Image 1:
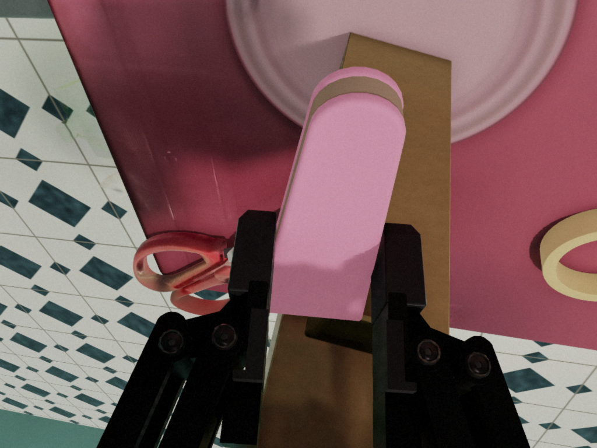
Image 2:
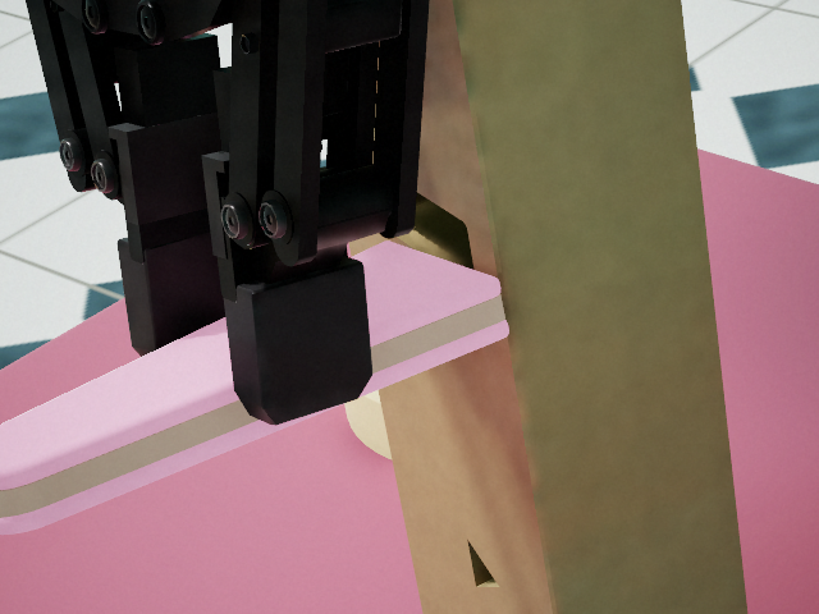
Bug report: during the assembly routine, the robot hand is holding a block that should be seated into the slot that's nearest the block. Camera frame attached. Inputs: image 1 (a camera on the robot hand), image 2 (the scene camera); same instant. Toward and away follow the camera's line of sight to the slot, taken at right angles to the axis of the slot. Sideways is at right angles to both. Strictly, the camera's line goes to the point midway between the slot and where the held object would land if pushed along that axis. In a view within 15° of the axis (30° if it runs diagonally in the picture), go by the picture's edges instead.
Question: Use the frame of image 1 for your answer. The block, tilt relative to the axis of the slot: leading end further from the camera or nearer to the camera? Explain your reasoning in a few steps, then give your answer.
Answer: If it were straight, the block would be seen about 31° from end-on
It's seen about 27° from end-on
Its tail end leans 31 - 27 = 4° nearer to the camera, so its leading end points further from the camera
Answer: Further
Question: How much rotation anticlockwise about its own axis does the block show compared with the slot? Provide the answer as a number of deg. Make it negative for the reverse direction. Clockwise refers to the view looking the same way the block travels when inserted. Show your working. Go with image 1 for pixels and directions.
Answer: Across its leading end, its midline runs from (258, 297) to (360, 307)
Matched to the slot, that would run from (260, 291) to (360, 314)
So it's rolled about 8° anticlockwise
Answer: 8
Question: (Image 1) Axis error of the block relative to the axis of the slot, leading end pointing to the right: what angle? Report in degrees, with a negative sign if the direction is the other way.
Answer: 3
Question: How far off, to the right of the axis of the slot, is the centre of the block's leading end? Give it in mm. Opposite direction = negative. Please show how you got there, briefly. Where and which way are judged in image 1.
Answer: Leading end at (310, 302), slot at (359, 331)
Gap along the axis ≈ 4.9 mm
Pushed straight in, it lands at (306, 310)
Its miss has a component of 57.0 px to the left
Scale that way ≈ 3.39 px/mm
Offset = 57.0 / 3.39 = 16.8 mm
Answer: -16.8
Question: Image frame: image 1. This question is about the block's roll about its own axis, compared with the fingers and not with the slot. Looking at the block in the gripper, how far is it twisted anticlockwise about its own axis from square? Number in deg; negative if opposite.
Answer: -1
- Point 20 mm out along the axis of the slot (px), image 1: (380, 299)
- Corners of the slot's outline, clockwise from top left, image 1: (310, 300), (413, 328), (410, 364), (303, 335)
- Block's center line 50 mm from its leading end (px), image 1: (339, 197)
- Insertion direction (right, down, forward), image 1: [-0.18, 0.59, 0.78]
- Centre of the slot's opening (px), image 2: (417, 222)
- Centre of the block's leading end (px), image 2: (449, 285)
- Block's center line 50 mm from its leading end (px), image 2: (159, 412)
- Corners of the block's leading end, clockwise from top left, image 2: (389, 237), (501, 276), (513, 336), (401, 293)
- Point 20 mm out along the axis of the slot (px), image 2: (306, 269)
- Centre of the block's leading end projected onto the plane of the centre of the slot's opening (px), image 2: (476, 273)
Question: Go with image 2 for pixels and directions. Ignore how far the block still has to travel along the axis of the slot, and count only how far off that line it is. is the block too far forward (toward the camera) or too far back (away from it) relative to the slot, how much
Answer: too far forward, 13.1 mm
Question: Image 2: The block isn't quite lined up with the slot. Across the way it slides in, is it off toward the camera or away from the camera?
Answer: toward
